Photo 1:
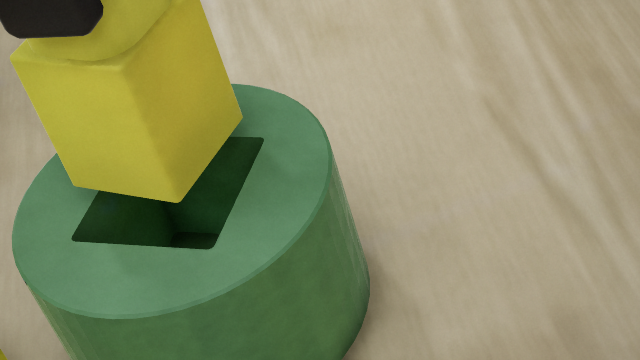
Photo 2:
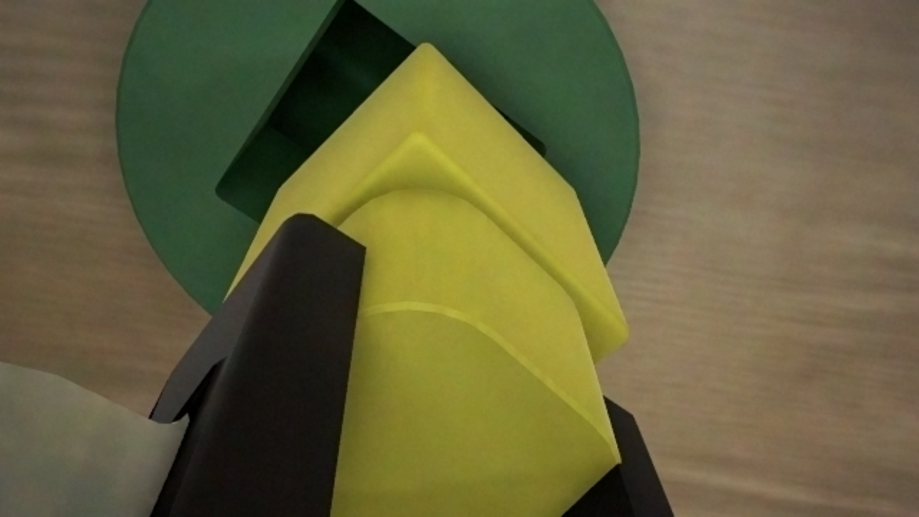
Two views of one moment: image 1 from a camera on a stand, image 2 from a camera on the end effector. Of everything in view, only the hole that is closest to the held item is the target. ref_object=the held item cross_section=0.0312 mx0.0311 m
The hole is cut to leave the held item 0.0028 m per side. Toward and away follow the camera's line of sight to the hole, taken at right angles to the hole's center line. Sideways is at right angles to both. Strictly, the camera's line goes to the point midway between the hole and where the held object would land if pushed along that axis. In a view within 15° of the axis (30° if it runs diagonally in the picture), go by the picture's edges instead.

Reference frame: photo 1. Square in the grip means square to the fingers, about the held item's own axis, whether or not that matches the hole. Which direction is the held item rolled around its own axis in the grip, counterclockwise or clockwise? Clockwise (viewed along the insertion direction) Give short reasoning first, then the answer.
Across its leading end, its midline runs from (124, 195) to (191, 109)
Square in the fingers, that would run from (132, 196) to (183, 109)
So it's rolled about 9° clockwise
=> clockwise
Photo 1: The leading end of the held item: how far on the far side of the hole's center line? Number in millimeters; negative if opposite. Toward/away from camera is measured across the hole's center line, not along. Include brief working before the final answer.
Photo 1: leading end at (158, 151), hole at (169, 188)
Photo 2: leading end at (427, 192), hole at (378, 171)
Let g be the gap along the axis, d the offset away from photo 1's camera, and s the offset to the right in photo 1
s ≈ 1.3 mm
In photo 1 it looks 9.1 mm out along the axis: 0.78 g + 0.63 d = 9.1
In photo 2 it looks 7.6 mm across the axis (right is positive): 0.95 d + 0.32 s = 7.6
Solving: g = 5.6 mm, d = 7.6 mm
=> 7.6
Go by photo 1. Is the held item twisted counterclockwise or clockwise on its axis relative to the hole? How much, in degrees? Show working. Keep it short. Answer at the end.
Across its leading end, its midline runs from (124, 195) to (191, 109)
Matched to the hole, that would run from (132, 196) to (183, 109)
So it's rolled about 9° clockwise
=> 9 deg clockwise
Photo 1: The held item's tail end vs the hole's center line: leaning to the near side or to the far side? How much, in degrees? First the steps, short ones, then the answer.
If it were straight, the held item would be seen about 53° from end-on
It's seen about 55° from end-on
Its tail end leans 55 - 53 = 2° to the far side, so its leading end points to the near side
=> 2 deg to the far side
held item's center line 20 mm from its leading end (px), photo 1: (130, 84)
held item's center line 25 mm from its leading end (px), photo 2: (423, 276)
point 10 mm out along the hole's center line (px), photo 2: (370, 197)
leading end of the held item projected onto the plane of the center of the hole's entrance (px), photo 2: (429, 178)
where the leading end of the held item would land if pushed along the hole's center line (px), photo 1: (166, 168)
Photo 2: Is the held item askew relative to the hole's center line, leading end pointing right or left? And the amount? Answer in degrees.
2 deg left
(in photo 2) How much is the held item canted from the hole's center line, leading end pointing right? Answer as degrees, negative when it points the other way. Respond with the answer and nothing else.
-2
